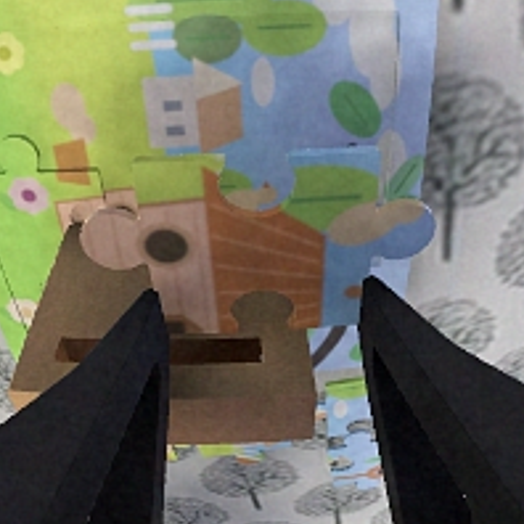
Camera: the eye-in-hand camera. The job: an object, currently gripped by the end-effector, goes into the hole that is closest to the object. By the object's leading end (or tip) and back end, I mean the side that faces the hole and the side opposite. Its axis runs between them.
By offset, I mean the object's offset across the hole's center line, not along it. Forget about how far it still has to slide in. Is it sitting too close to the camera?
Yes
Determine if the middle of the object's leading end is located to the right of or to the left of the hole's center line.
right
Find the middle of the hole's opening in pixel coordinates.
(156,351)
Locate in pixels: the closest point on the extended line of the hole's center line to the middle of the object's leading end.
(150,320)
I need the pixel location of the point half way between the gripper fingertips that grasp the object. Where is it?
(261,305)
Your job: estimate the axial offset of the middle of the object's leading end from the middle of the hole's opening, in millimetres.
10.4
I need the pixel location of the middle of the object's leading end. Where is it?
(262,328)
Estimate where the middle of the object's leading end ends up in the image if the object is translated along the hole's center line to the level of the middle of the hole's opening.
(263,359)
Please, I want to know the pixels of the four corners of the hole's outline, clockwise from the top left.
(60,337), (260,337), (262,362), (53,361)
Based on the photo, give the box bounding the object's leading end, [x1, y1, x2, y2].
[162, 318, 362, 334]
